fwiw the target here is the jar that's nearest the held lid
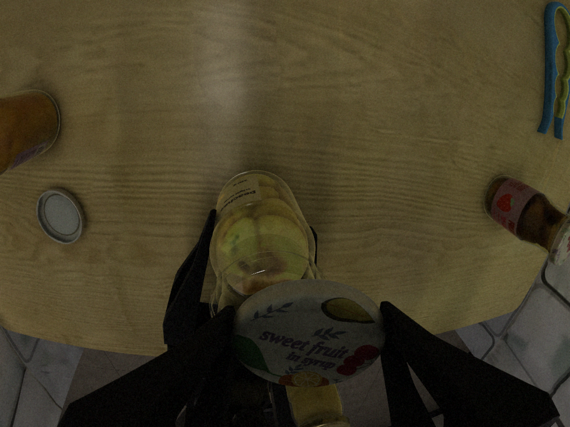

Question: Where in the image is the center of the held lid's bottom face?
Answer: (308, 335)
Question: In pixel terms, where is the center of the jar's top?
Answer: (273, 317)
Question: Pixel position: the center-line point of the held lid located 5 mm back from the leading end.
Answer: (308, 344)
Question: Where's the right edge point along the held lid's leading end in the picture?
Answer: (383, 326)
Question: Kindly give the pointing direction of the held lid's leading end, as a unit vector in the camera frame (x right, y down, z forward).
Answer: [0.05, -0.44, 0.90]
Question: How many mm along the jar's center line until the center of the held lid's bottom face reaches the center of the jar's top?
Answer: 15.0 mm
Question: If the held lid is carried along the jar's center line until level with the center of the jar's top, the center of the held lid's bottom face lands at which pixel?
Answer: (300, 309)
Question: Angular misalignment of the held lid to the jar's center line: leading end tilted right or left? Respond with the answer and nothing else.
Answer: Right
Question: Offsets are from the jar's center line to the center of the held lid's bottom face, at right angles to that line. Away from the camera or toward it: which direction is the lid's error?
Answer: Toward the camera.
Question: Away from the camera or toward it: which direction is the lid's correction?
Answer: Away from the camera.
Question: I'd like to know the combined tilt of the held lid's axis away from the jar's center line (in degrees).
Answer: 12°
